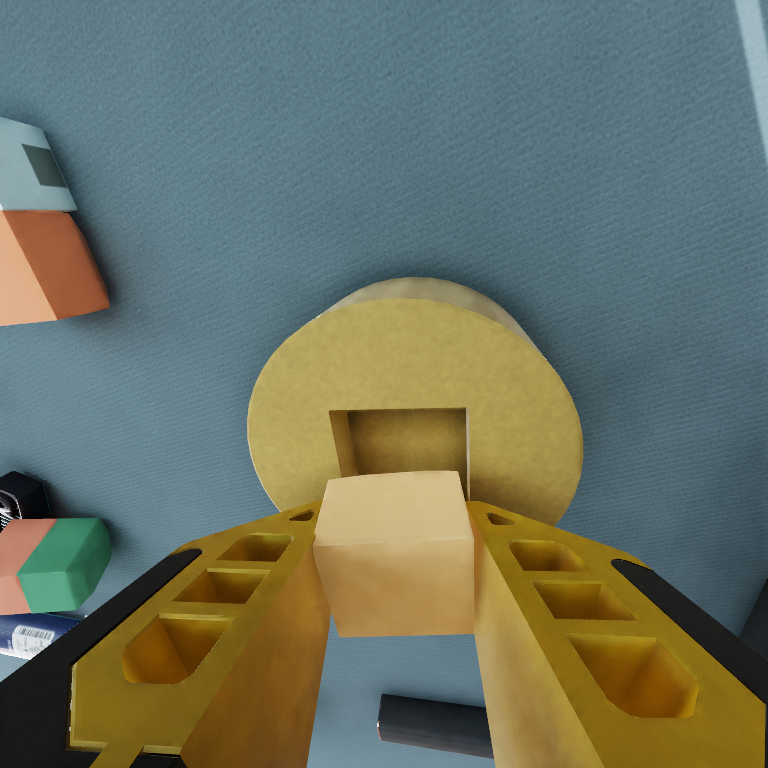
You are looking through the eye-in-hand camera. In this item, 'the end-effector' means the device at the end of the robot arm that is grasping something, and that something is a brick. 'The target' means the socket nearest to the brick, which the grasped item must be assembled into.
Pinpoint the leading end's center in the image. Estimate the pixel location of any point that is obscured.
(398, 508)
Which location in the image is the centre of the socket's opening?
(402, 466)
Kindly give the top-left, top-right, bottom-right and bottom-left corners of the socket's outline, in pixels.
(328, 410), (469, 407), (470, 518), (348, 513)
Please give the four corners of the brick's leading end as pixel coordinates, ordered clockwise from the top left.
(342, 473), (445, 466), (449, 539), (358, 544)
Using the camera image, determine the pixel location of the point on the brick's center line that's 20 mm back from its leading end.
(398, 575)
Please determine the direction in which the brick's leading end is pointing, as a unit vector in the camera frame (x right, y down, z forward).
[0.04, -0.44, 0.90]
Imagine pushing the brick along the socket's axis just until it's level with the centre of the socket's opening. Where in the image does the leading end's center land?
(400, 494)
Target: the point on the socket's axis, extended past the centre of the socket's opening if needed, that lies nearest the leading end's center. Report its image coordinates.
(399, 479)
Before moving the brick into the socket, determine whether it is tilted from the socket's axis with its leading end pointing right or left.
left
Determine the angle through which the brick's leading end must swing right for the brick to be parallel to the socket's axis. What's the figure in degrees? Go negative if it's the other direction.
7.1
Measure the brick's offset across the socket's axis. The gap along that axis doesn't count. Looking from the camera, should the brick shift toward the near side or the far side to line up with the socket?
Near side
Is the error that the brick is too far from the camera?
Yes
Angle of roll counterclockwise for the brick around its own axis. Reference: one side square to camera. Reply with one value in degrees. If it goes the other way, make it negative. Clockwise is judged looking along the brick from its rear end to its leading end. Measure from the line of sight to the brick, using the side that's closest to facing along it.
6.0
